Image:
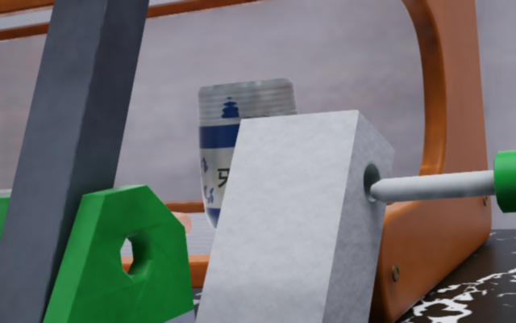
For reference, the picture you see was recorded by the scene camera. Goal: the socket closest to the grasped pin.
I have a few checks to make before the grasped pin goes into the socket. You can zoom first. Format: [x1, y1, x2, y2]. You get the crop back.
[350, 130, 470, 250]
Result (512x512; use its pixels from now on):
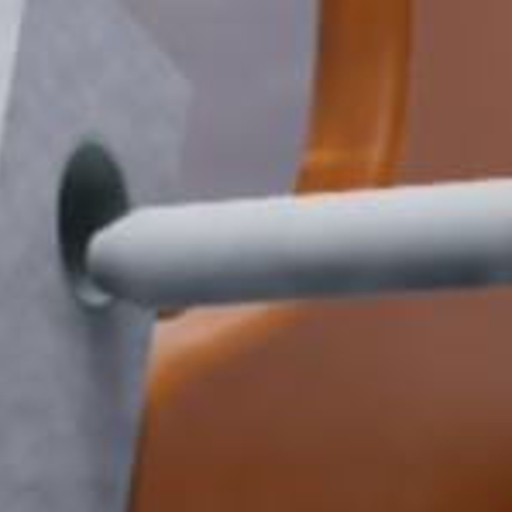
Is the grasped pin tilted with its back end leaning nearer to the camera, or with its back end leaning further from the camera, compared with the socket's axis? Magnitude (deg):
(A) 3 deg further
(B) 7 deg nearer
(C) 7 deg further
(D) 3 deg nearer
C
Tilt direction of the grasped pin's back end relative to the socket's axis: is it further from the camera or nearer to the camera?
Further
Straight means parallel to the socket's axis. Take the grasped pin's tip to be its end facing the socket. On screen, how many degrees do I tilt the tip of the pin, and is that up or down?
3°, up
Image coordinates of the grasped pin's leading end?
(95, 263)
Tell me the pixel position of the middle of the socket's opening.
(94, 223)
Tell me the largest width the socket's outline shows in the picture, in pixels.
162 px
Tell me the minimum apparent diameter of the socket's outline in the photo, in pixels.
72 px
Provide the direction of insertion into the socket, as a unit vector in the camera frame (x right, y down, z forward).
[-0.84, 0.04, 0.55]
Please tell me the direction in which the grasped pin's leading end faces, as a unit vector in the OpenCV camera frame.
[-0.90, 0.09, 0.44]
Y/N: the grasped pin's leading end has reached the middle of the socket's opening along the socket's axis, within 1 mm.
Yes
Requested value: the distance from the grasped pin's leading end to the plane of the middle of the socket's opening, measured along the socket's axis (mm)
0.6 mm
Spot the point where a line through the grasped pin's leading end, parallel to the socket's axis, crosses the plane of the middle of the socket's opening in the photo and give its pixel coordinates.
(88, 263)
